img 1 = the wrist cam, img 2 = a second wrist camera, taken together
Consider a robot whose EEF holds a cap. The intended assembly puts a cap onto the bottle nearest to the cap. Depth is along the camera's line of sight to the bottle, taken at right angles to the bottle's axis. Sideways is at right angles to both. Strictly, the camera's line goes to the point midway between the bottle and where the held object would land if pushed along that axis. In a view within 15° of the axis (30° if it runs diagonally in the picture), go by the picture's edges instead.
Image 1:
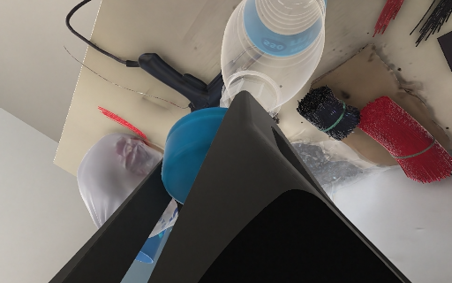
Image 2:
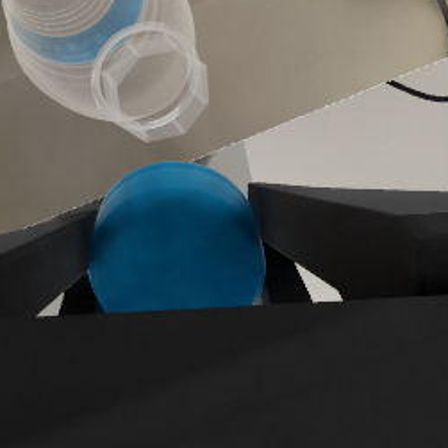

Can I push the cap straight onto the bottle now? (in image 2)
No. Tilt the cap's back end 12.4° to the right and 17.7° away from the viewer, pivoting on its leading end. Move the cap 15.8 mm to the right and 7.5 mm toward the viewer. Then slide it straight on.
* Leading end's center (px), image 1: [216, 147]
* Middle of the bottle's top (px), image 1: [244, 114]
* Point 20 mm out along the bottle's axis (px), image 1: [233, 145]
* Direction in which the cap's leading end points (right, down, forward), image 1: [-0.06, -0.68, 0.73]
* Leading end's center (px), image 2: [175, 235]
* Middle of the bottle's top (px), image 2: [161, 94]
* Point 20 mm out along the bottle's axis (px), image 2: [190, 127]
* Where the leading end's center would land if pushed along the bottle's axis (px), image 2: [126, 150]
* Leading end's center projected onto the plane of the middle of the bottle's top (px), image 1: [245, 83]
